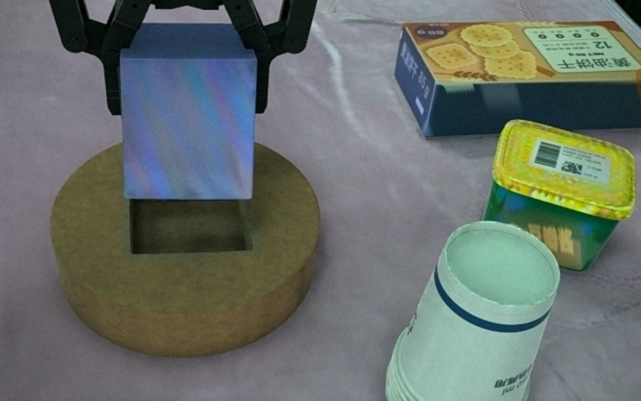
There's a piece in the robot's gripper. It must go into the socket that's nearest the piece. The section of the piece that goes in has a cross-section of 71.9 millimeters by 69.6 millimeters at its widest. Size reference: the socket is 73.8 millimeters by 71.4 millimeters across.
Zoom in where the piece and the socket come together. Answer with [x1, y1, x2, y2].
[0, 0, 360, 360]
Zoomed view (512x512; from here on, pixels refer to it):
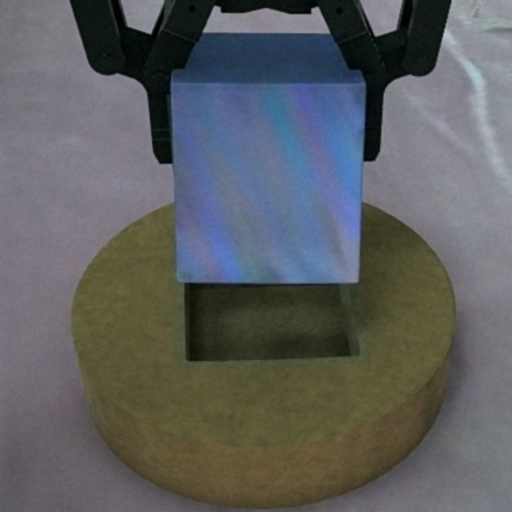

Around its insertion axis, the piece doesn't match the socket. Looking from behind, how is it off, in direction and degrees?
Clockwise by 3°

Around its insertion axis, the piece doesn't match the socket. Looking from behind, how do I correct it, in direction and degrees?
Counter-clockwise by 3°

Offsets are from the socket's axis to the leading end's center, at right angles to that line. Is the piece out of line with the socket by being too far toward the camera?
Yes

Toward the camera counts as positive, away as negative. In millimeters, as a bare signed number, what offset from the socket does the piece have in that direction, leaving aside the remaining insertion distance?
4

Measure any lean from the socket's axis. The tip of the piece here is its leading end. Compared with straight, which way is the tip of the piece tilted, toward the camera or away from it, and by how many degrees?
Toward the camera, 14°

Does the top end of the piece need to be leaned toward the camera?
Yes

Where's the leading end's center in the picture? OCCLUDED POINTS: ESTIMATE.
(268, 243)

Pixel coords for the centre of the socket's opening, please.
(269, 297)

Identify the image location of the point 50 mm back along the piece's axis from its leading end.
(265, 125)

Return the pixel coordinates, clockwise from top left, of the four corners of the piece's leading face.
(188, 207), (350, 207), (359, 284), (171, 286)

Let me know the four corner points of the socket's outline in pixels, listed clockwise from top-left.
(185, 244), (344, 239), (360, 355), (181, 365)

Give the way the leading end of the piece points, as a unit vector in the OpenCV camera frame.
[-0.06, 0.88, 0.47]

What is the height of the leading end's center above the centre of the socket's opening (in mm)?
34 mm

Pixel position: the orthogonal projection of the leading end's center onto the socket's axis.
(267, 237)

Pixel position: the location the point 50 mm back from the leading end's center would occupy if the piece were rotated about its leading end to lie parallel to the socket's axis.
(265, 140)
